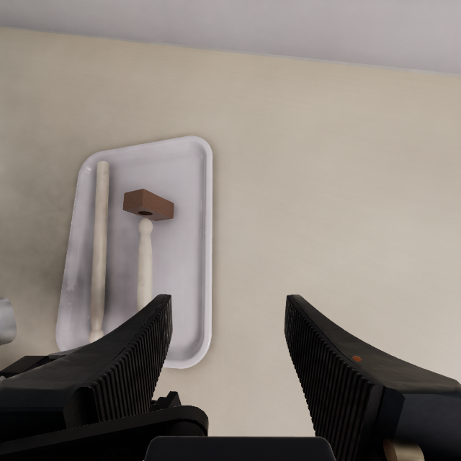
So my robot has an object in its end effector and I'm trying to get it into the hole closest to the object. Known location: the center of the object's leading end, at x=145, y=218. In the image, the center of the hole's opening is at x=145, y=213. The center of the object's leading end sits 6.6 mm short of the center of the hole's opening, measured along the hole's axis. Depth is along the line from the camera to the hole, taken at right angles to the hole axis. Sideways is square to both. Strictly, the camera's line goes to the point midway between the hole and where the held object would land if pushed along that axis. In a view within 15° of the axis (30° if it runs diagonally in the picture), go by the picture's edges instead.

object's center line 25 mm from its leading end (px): x=145, y=240
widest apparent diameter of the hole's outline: 15 px
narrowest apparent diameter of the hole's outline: 4 px
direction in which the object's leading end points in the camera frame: [-0.08, -0.96, 0.25]
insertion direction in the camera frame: [-0.01, -0.97, 0.23]
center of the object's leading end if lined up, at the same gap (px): x=144, y=219
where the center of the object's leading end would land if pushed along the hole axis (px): x=146, y=212
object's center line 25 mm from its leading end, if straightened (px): x=143, y=241
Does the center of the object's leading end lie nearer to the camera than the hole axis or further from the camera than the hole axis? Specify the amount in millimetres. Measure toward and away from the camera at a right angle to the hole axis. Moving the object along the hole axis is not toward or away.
Can't tell exactly from this view: probably between 7 mm nearer and 9 mm further. A closer look or another angle would help.
